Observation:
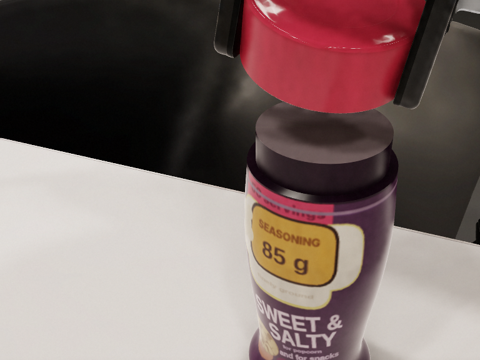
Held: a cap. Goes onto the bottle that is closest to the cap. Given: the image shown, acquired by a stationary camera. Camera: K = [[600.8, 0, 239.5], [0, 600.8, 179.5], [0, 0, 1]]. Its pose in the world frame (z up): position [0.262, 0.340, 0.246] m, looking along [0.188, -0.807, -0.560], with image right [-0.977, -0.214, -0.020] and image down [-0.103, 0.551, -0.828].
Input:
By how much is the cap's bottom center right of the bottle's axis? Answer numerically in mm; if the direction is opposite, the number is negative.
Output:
-1.2

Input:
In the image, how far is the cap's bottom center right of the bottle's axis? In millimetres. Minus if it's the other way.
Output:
-1.2

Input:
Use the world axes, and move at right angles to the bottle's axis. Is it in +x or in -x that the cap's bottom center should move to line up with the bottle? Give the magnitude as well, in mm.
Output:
-x, 1.4 mm

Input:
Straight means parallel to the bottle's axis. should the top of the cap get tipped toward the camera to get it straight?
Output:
no

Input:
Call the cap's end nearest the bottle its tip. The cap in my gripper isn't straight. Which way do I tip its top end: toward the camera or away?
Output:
Away from the camera.

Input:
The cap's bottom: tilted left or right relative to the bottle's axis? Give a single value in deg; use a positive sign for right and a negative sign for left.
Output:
-7

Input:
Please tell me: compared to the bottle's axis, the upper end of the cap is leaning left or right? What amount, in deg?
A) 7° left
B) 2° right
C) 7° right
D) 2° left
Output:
C

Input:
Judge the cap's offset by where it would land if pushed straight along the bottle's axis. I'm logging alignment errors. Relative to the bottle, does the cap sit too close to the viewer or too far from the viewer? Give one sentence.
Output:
It sits too far from the viewer.

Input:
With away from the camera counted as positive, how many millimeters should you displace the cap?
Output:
-2.9 mm

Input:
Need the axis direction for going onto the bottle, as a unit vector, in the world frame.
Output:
[0.00, 0.00, -1.00]

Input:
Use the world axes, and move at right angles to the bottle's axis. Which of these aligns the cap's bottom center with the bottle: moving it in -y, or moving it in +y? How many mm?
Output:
+y, 2.8 mm

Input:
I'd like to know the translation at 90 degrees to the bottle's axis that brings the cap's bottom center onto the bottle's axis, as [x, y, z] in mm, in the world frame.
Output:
[-1.4, 2.8, 0.0]

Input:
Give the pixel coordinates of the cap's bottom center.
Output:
[324, 58]

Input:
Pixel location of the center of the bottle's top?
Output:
[323, 127]

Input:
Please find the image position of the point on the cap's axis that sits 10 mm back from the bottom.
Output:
[330, 28]

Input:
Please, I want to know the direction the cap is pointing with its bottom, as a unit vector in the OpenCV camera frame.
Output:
[-0.07, 0.68, 0.73]

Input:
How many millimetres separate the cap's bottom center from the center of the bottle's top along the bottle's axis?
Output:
21.2 mm

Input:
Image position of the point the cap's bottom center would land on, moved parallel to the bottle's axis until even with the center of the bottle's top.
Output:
[320, 122]

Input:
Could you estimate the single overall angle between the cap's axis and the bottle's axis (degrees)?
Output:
14°
